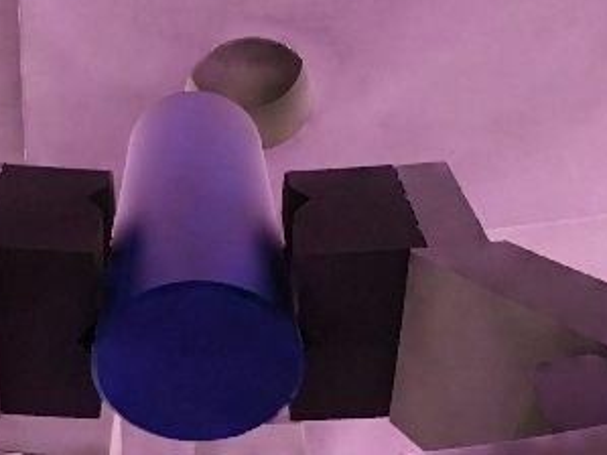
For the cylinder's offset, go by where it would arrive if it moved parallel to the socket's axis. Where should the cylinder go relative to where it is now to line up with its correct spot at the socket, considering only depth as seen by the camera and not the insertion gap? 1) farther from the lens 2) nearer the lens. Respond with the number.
2
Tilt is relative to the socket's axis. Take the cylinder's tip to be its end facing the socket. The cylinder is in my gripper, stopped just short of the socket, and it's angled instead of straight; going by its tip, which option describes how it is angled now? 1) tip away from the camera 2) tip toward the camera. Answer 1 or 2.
1
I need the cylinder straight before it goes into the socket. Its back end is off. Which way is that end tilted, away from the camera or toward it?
Toward the camera.
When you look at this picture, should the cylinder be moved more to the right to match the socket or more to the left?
right
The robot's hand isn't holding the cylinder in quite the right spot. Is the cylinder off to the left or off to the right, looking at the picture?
It's off to the left.
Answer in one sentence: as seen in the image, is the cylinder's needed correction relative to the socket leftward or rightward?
Its needed correction is rightward.
